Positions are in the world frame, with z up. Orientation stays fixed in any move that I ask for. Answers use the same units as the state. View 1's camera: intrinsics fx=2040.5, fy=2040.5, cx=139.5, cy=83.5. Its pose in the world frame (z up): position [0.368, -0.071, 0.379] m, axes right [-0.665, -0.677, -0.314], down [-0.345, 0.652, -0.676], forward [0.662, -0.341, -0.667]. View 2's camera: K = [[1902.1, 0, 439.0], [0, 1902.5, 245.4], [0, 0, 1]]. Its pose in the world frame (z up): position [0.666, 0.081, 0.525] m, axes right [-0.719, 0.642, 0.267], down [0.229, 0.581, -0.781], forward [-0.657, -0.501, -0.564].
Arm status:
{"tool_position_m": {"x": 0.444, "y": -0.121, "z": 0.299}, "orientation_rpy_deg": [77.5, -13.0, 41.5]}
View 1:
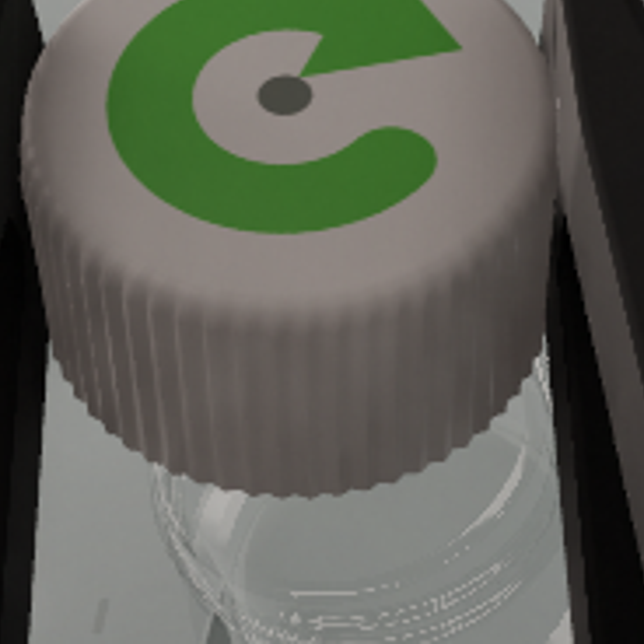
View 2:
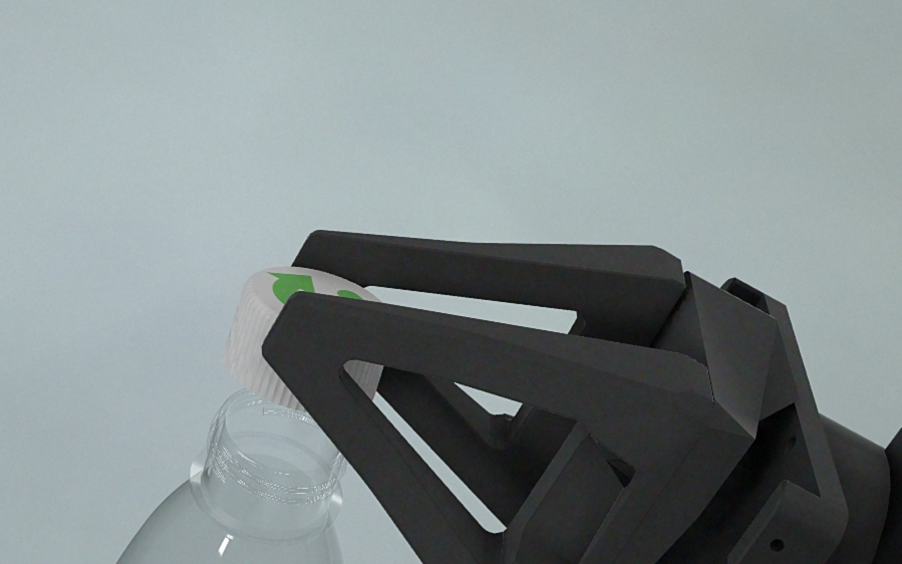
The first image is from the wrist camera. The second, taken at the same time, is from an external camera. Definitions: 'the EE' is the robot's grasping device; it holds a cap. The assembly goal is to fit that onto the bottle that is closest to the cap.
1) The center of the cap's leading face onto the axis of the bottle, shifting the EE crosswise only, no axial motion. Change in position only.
{"x": 0.000, "y": 0.001, "z": 0.000}
